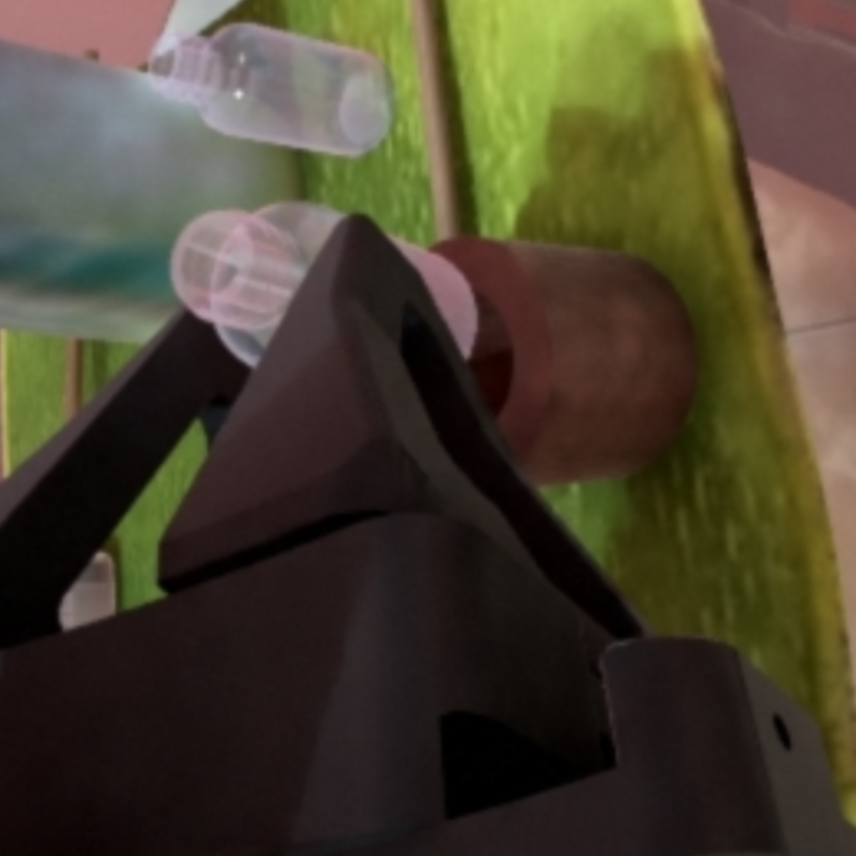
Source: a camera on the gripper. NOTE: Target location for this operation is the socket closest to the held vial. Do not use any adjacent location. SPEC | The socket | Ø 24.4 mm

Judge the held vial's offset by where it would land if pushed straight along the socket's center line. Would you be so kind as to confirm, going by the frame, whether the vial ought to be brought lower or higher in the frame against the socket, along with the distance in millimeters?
Lower, 5.5 mm
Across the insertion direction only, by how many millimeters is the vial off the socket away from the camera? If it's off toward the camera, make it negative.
+2.7 mm
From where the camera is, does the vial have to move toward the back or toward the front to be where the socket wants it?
front
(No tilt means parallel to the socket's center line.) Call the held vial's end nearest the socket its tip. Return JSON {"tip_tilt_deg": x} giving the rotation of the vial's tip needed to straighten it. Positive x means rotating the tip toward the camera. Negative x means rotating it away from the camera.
{"tip_tilt_deg": 20}
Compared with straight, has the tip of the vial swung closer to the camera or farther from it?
farther
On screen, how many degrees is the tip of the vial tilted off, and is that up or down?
6°, down
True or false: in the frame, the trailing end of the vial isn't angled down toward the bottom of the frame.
True
